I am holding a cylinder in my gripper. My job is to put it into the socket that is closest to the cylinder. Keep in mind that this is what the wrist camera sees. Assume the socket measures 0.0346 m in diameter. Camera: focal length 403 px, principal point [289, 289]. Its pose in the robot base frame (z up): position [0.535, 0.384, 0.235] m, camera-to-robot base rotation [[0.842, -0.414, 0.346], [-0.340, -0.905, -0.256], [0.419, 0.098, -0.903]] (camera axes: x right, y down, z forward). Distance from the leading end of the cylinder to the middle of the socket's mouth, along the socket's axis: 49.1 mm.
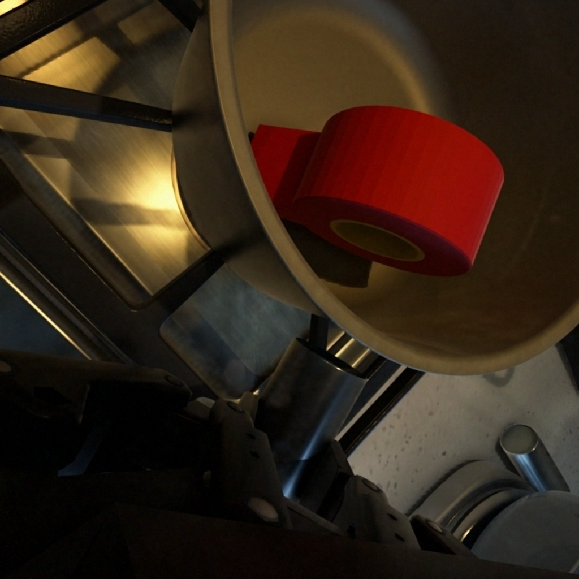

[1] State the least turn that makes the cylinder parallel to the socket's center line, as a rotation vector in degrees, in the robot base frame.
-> [-5, 5, 4]
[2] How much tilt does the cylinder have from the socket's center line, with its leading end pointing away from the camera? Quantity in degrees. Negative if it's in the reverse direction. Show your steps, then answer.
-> If it were straight, the cylinder would be seen about 92° from end-on
It's seen about 96° from end-on
Its tail end leans 96 - 92 = 4° further from the camera, so its leading end points nearer to the camera
Answer: -4
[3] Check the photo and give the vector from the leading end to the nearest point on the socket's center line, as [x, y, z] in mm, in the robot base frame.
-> [3.0, -3.1, -6.7]
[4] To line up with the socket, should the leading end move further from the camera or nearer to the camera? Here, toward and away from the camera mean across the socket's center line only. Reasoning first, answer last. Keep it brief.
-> Leading end at [330, 357], socket at [375, 241]
Gap along the axis ≈ 49.1 mm
Pushed straight in, it lands at [378, 236]
Its miss has a component of 5.5 px nearer to the camera
Scale that way ≈ 0.69 px/mm
Offset = 5.5 / 0.69 = 8.0 mm
Answer: Further
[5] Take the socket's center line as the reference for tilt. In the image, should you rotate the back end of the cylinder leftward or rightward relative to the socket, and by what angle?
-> Rightward, 8°
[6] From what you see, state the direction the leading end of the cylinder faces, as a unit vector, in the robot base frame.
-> [0.77, 0.62, 0.13]
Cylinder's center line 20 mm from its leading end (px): [304, 404]
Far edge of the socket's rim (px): [372, 251]
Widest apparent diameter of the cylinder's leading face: 86 px
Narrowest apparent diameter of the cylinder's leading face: 9 px
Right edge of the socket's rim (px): [417, 256]
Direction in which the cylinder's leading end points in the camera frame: [0.49, -0.87, -0.01]
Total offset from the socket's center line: 7.9 mm
